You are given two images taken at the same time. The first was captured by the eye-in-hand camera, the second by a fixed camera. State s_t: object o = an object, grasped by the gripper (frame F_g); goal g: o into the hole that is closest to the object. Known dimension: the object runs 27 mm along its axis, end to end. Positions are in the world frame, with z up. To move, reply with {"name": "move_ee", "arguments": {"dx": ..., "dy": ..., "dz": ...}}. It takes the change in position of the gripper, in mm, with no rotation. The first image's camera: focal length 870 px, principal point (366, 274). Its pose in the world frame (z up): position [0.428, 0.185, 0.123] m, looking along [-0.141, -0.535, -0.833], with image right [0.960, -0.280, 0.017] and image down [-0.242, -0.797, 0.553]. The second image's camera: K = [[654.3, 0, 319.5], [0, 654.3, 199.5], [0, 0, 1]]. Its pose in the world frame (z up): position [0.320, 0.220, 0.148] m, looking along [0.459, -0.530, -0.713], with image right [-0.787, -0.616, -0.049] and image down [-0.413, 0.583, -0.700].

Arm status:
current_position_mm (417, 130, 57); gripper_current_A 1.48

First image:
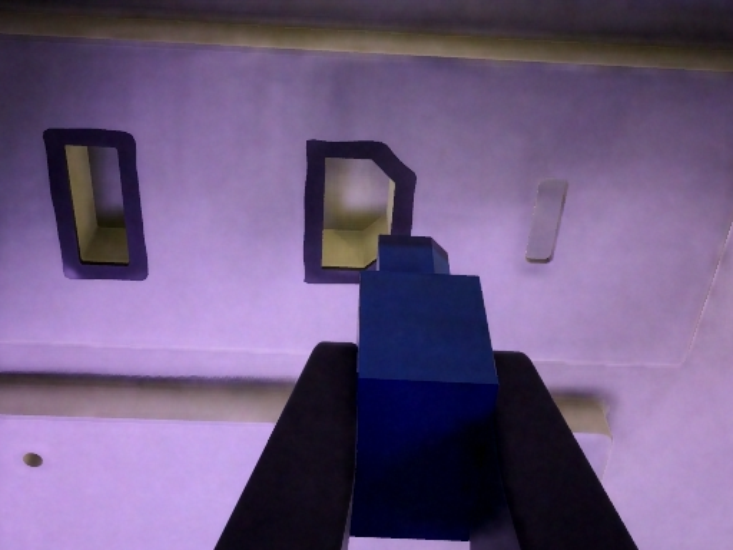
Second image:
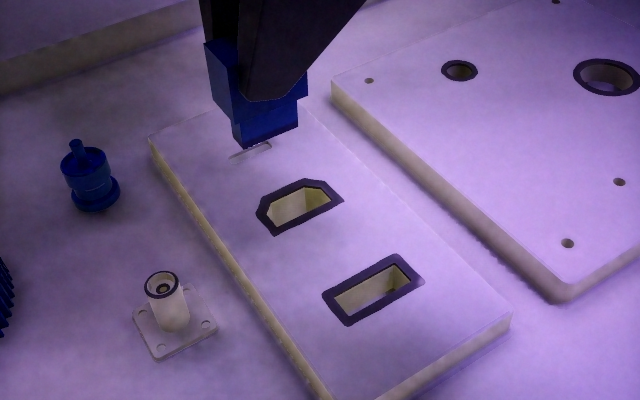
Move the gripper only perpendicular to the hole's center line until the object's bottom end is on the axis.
{"name": "move_ee", "arguments": {"dx": -7, "dy": -2, "dz": 0}}
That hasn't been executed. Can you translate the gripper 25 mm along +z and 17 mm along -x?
{"name": "move_ee", "arguments": {"dx": -17, "dy": 0, "dz": 25}}
